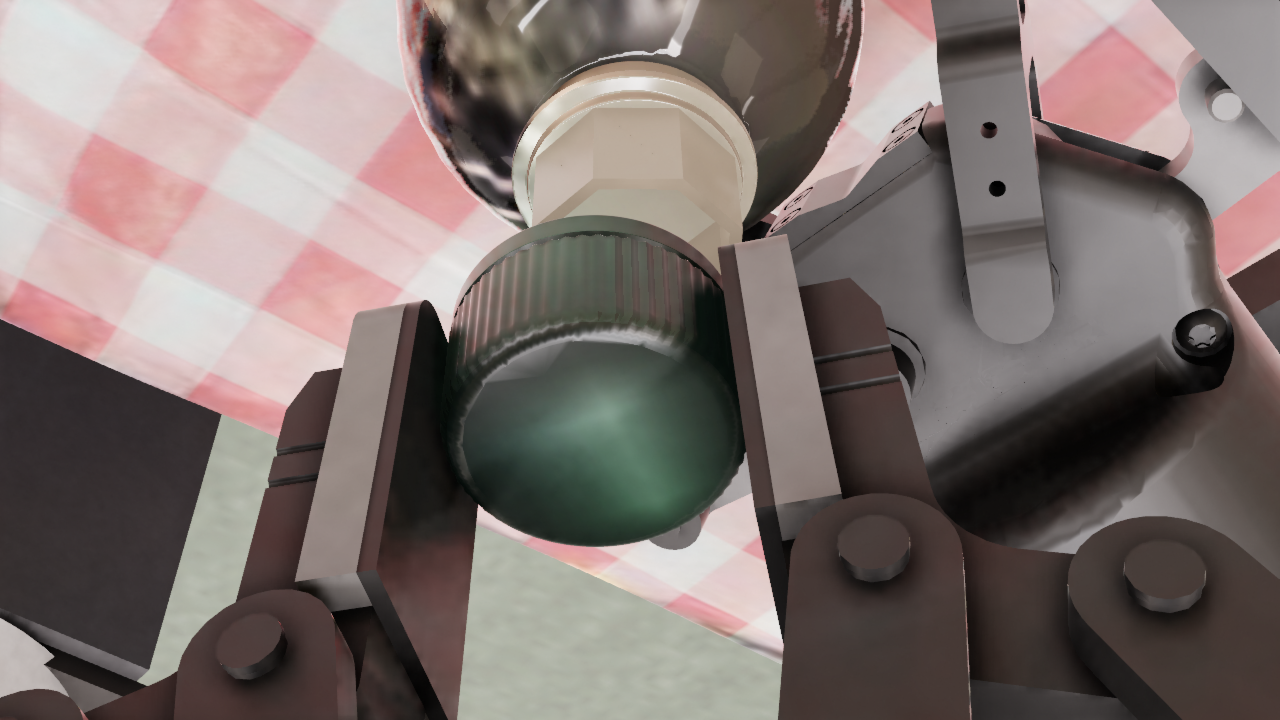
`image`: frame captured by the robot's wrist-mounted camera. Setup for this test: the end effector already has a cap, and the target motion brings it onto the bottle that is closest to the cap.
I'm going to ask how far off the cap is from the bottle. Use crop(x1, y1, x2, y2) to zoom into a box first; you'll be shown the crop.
crop(340, 110, 800, 570)
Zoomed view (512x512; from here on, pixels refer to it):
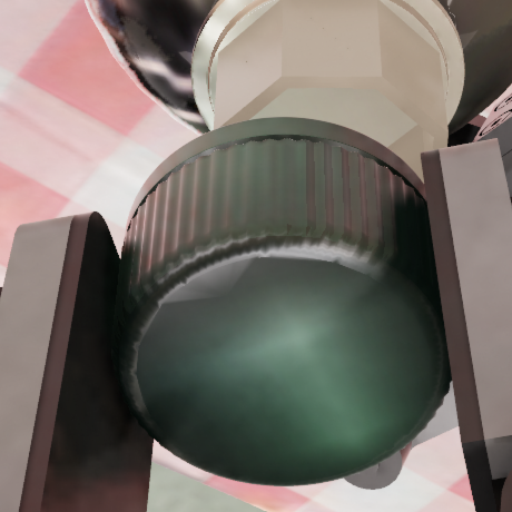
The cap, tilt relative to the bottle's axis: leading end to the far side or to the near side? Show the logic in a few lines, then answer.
Leading end at (284, 250)
10 mm back along its center line: (284, 317)
If it were straight, that would be at (283, 325)
The difference has a component of 7.6 px to the near side
At about 8.03 px/mm, that's 7.6 / 8.03 = 0.9 mm
Its tail end leans asin(0.9 / 10) = 5° that way, so its leading end points to the far side
Answer: Far side
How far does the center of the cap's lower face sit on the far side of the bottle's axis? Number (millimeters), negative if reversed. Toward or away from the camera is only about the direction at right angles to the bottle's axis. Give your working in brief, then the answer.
Leading end at (284, 250), bottle at (330, 170)
Gap along the axis ≈ 11.6 mm
Pushed straight on, it lands at (285, 171)
Its miss has a component of 1.6 px to the far side
Scale that way ≈ 7.86 px/mm
Offset = 1.6 / 7.86 = 0.2 mm
Answer: 0.2
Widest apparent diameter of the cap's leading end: 318 px
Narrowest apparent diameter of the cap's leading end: 254 px
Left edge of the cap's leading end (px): (125, 251)
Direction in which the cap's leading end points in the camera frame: [-0.02, -0.61, 0.79]
